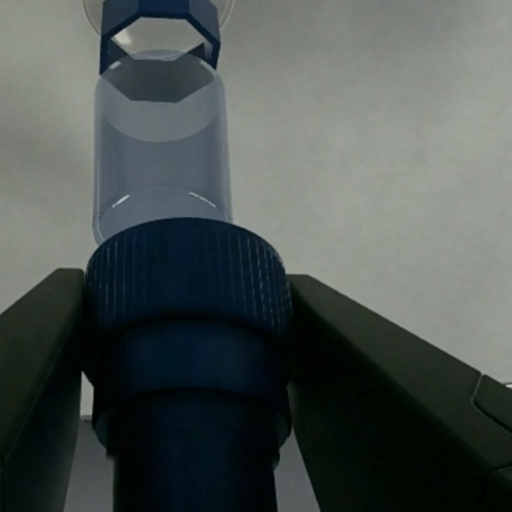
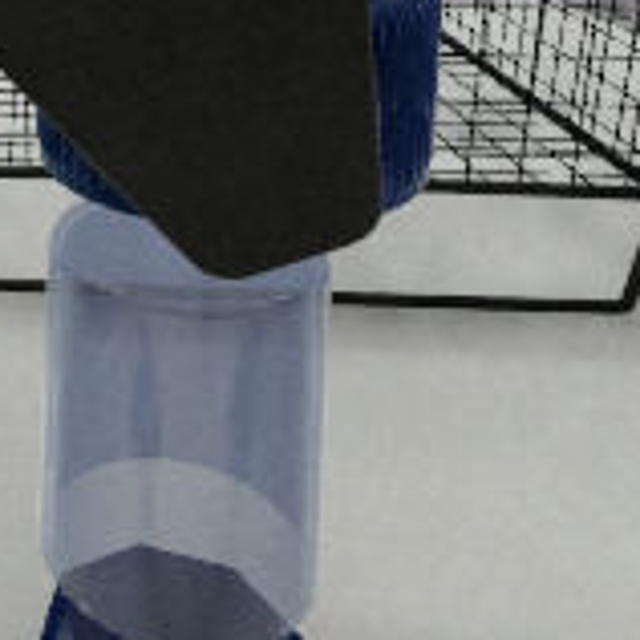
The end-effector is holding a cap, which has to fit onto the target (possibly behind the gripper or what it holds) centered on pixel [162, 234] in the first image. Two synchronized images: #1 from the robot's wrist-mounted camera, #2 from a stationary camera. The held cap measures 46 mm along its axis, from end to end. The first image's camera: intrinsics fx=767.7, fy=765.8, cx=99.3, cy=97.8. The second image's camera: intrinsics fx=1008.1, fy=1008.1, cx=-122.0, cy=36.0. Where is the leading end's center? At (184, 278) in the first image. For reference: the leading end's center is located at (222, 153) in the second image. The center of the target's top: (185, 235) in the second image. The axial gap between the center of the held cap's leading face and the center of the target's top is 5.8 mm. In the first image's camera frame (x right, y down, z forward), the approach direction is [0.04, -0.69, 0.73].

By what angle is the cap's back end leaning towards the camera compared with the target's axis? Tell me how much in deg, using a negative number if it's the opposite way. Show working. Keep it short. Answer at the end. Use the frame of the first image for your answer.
If it were straight, the cap would be seen about 57° from end-on
It's seen about 55° from end-on
Its back end leans 57 - 55 = 2° towards the camera, so its leading end points away from the camera
Answer: 2
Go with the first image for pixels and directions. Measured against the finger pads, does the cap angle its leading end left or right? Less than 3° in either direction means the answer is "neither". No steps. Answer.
neither
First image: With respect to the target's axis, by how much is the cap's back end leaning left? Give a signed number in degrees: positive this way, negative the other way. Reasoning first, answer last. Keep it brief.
Leading end at (184, 278)
30 mm back along its center line: (194, 505)
If it were straight, that would be at (194, 507)
The difference has a component of 0.2 px left
At about 9.0 px/mm, that's 0.2 / 9.0 = 0.0 mm
Its back end leans asin(0.0 / 30) = 0° that way
Answer: 0
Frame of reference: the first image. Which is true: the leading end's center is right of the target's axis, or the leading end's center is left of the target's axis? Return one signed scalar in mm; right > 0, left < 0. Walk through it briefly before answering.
Leading end at (184, 278), target at (162, 234)
Gap along the axis ≈ 5.8 mm
Pushed straight on, it lands at (182, 244)
Its miss has a component of 20.2 px right
Scale that way ≈ 6.92 px/mm
Offset = 20.2 / 6.92 = 2.9 mm
Answer: 2.9
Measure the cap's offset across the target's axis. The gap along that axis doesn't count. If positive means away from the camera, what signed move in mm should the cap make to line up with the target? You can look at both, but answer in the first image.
-2.6 mm
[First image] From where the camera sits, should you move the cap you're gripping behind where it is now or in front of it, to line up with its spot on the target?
In front
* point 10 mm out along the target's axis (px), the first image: (163, 294)
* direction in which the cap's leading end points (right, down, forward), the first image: [0.04, -0.67, 0.74]
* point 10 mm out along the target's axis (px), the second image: (189, 112)
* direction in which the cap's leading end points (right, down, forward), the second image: [0.07, 0.96, 0.26]
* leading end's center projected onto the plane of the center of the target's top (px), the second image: (219, 222)
